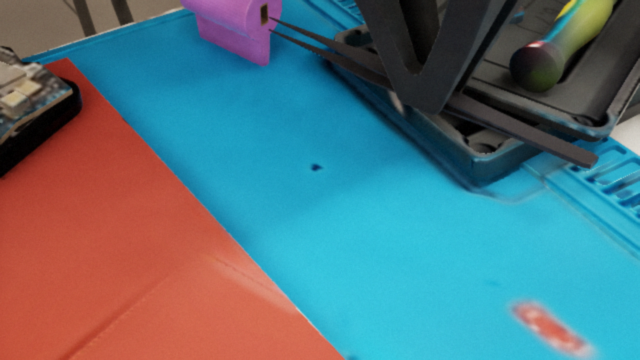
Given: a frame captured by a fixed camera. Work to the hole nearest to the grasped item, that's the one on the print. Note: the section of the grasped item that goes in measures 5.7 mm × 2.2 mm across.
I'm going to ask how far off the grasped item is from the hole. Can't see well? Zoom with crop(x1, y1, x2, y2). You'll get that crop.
crop(230, 0, 330, 100)
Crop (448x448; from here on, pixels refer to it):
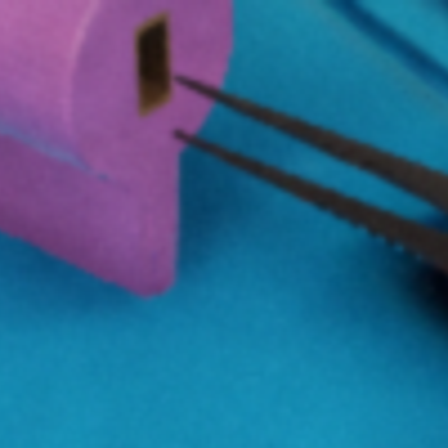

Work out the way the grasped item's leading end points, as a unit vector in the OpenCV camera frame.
[-0.77, -0.41, 0.49]

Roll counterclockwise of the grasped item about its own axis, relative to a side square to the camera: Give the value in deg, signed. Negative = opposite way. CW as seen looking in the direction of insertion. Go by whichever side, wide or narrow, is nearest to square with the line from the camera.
31

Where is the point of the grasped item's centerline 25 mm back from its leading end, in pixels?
(416, 207)

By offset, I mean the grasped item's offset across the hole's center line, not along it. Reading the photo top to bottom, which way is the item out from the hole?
Toward the bottom

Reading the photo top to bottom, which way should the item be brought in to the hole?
Toward the top

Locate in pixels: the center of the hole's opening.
(153, 64)

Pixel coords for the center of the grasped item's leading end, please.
(175, 105)

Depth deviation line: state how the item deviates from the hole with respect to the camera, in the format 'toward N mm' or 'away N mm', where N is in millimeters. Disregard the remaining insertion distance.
away 1.5 mm

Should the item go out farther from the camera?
No

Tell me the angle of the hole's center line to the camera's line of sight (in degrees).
53°

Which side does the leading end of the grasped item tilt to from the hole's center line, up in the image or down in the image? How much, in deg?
down, 1°

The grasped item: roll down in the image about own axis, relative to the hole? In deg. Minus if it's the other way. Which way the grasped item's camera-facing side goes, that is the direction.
-8

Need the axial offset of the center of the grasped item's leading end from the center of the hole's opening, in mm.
2.5 mm

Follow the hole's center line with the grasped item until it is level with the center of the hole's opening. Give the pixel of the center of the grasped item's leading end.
(152, 95)
